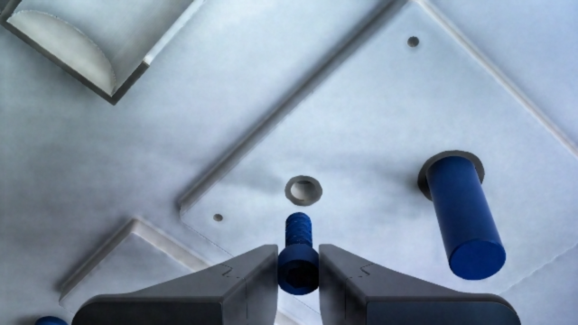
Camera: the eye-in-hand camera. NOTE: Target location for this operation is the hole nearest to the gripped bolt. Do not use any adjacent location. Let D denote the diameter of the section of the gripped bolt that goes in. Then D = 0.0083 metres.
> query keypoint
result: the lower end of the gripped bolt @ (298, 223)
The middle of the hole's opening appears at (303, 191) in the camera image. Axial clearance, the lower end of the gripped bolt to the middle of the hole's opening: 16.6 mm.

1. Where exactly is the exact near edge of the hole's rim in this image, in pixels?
(303, 180)

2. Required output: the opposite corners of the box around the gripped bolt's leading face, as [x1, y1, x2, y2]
[285, 212, 311, 234]

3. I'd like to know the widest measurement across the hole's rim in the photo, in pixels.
26 px

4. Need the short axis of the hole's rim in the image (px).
21 px

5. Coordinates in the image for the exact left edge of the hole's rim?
(290, 191)

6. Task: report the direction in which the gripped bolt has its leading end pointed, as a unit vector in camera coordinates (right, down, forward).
[0.01, -0.46, 0.89]

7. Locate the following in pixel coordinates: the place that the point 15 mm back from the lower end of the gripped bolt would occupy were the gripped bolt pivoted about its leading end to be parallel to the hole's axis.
(298, 255)

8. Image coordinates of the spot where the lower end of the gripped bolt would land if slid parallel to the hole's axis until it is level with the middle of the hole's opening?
(298, 192)

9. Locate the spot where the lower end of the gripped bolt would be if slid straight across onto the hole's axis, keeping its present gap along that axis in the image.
(303, 222)

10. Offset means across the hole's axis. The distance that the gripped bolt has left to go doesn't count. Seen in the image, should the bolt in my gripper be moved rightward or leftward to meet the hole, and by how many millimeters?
Rightward, 1.6 mm

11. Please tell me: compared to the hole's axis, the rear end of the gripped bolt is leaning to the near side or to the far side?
Near side

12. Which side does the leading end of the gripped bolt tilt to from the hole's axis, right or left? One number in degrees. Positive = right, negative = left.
0

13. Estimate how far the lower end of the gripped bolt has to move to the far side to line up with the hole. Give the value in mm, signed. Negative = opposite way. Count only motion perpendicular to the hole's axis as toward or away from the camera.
-0.4
